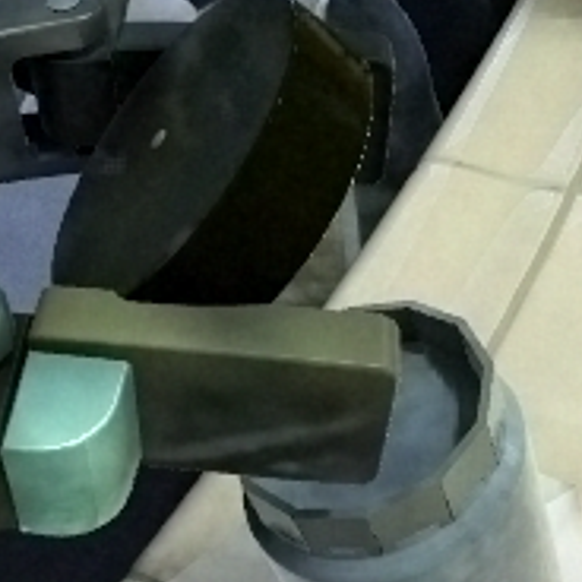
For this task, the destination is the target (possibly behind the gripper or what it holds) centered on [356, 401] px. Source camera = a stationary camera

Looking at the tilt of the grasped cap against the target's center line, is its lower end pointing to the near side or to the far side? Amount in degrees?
near side, 5°
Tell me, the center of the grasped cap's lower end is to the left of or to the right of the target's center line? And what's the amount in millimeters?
left, 2.0 mm
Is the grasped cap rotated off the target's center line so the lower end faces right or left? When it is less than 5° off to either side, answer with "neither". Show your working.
Lower end at [241, 197]
10 mm back along its center line: [174, 151]
If it were straight, that would be at [206, 130]
The difference has a component of 38.0 px left
At about 8.8 px/mm, that's 38.0 / 8.8 = 4.3 mm
Its top leans asin(4.3 / 10) = 25° that way, so its lower end points right
Answer: right
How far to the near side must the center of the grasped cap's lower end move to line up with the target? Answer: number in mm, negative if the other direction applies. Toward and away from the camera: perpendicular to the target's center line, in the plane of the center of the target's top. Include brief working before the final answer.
Lower end at [241, 197], target at [356, 401]
Gap along the axis ≈ 35.0 mm
Pushed straight on, it lands at [337, 394]
Its miss has a component of 14.7 px to the far side
Scale that way ≈ 5.18 px/mm
Offset = 14.7 / 5.18 = 2.8 mm
Answer: +2.8
